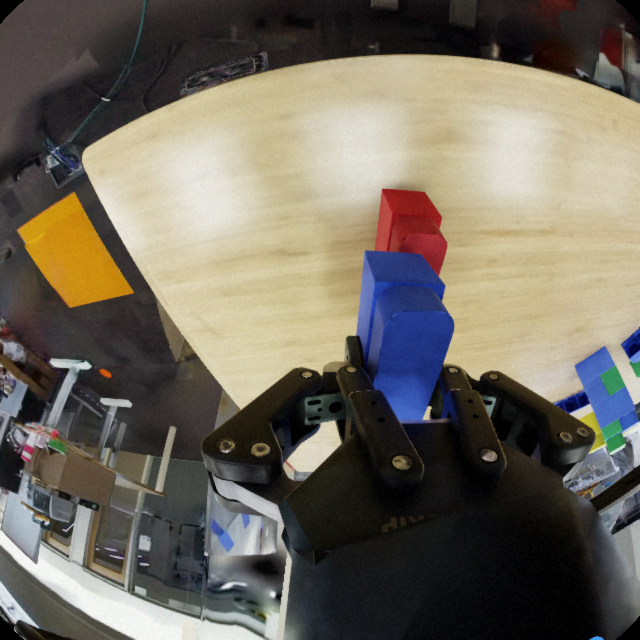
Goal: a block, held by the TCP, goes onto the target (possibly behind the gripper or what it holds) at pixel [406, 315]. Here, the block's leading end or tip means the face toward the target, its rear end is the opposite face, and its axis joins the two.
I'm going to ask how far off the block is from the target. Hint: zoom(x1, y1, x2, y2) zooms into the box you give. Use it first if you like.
zoom(260, 180, 580, 500)
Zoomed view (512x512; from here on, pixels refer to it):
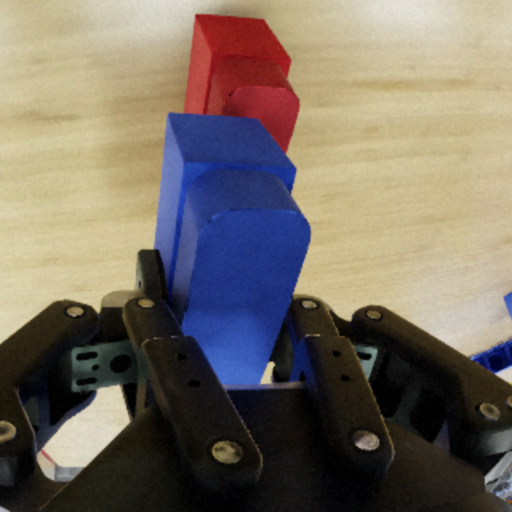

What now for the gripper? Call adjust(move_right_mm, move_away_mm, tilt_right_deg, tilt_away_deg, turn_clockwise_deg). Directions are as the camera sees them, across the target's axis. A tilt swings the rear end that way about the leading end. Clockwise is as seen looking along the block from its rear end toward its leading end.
adjust(21.2, -1.9, -4, 14, -1)

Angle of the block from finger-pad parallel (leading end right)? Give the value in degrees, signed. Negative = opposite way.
-2

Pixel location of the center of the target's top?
[233, 217]

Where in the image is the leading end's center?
[190, 270]

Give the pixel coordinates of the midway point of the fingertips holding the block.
[201, 278]

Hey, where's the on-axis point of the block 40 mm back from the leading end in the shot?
[206, 344]

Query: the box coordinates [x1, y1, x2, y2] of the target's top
[180, 84, 306, 302]

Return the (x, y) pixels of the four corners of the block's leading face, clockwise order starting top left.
[167, 112], [259, 118], [202, 374], [138, 374]

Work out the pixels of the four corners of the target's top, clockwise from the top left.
[226, 84], [306, 90], [235, 301], [180, 302]

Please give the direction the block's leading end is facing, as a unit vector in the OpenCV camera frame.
[0.02, -0.53, 0.85]

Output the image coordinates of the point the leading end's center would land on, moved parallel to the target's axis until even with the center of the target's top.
[184, 230]
